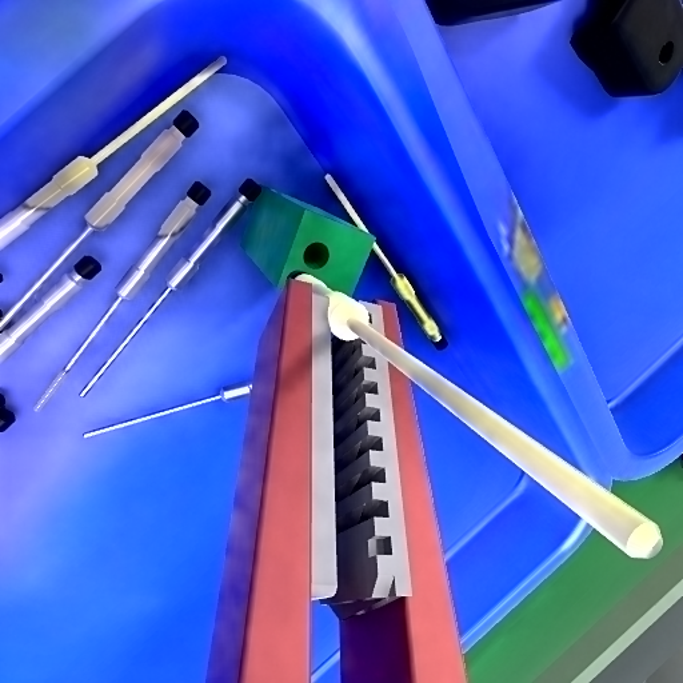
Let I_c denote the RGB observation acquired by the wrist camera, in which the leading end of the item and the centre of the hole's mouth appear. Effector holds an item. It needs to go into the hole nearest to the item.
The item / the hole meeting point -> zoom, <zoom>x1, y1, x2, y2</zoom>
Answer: <zoom>200, 200, 360, 360</zoom>
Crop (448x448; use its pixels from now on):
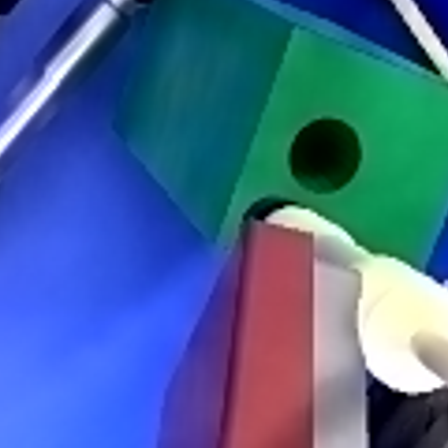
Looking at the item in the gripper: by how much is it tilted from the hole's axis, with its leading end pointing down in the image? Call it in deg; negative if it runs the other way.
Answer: +11
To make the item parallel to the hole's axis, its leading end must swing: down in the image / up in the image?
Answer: up
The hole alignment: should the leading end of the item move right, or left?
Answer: right
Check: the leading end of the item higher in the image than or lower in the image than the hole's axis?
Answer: lower
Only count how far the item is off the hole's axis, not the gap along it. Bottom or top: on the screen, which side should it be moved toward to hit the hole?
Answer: top
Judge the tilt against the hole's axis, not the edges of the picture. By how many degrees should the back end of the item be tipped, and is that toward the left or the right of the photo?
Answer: 7°, toward the right.
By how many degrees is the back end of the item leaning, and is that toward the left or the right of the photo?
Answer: 7°, toward the left.
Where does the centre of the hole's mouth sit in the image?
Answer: (325, 156)
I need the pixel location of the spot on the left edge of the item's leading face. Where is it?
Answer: (238, 233)
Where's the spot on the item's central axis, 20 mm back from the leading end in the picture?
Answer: (326, 269)
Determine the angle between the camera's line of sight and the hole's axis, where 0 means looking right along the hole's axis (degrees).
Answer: 26
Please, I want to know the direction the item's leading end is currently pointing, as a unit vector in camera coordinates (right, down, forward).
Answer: [-0.28, -0.26, 0.92]
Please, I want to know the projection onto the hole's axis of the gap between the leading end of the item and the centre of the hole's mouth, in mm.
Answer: 9
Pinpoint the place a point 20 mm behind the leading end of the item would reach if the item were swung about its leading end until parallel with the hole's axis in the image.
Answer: (362, 318)
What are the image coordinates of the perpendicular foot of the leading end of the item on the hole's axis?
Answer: (360, 182)
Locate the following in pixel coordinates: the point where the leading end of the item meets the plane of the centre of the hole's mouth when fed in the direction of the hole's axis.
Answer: (243, 199)
